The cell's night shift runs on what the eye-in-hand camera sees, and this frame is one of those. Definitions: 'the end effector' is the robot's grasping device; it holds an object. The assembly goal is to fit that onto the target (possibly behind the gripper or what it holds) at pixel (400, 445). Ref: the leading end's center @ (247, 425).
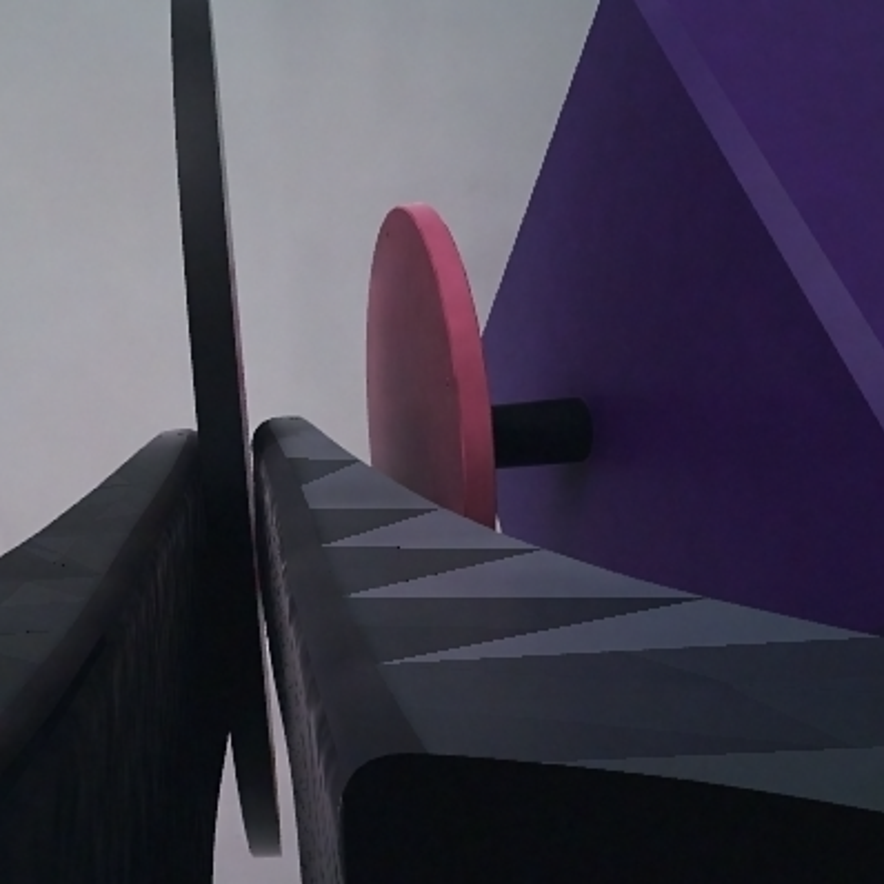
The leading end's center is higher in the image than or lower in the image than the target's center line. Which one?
Higher
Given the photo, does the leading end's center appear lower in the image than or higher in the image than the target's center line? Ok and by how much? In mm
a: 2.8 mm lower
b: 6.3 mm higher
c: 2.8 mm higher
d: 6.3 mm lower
b
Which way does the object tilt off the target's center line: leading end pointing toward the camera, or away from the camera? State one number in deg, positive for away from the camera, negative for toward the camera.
2
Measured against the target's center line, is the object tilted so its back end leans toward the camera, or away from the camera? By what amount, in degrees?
Toward, 2 degrees
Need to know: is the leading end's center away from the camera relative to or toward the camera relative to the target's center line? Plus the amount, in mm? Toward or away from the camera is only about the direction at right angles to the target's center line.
Unclear from this view: somewhere between 1.0 mm away and 11.0 mm away. A closer look or another angle would help.
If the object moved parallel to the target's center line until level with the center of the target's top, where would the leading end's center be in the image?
(392, 412)
